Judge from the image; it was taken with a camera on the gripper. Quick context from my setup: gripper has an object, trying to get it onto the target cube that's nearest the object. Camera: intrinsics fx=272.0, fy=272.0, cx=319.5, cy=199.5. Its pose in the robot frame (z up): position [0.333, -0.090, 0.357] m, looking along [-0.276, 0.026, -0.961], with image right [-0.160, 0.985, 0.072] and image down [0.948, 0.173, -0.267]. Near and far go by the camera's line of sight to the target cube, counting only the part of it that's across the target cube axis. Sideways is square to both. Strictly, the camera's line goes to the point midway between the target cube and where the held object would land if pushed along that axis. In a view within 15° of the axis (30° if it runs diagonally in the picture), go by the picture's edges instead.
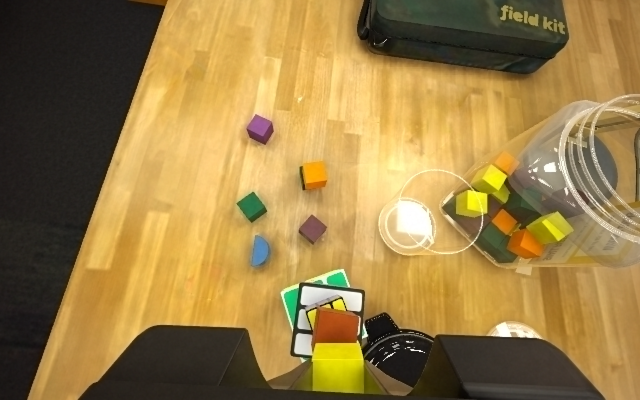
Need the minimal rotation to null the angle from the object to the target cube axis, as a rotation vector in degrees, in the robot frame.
[-7, -5, 0]
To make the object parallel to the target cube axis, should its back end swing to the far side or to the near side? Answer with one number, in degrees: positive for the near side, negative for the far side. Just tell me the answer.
0.0
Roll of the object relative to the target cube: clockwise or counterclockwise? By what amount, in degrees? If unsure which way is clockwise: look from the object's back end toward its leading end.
counterclockwise, 10.5°
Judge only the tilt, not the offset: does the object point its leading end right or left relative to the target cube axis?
right
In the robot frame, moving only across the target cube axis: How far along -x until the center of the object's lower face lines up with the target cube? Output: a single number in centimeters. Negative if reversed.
1.46
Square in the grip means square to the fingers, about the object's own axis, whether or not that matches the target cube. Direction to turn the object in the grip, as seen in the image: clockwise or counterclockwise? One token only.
clockwise
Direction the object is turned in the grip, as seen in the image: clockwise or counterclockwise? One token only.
counterclockwise
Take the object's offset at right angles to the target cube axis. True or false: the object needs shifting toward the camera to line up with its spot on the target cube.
True
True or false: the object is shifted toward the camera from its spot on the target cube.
False
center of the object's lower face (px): (338, 367)
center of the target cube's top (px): (336, 335)
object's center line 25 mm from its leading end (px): (338, 388)
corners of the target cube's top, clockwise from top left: (319, 310), (359, 316), (354, 362), (312, 355)
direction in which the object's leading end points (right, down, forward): [0.06, 0.19, 0.98]
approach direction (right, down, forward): [-0.07, 0.27, 0.96]
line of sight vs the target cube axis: 13.2°
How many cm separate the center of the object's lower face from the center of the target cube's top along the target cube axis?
Can't tell exactly from nearly end-on: roughly 0.00 to 1.90 cm. A look from the side would help.
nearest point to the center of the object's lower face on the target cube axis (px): (338, 338)
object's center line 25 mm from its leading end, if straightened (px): (345, 383)
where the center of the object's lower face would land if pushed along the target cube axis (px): (336, 362)
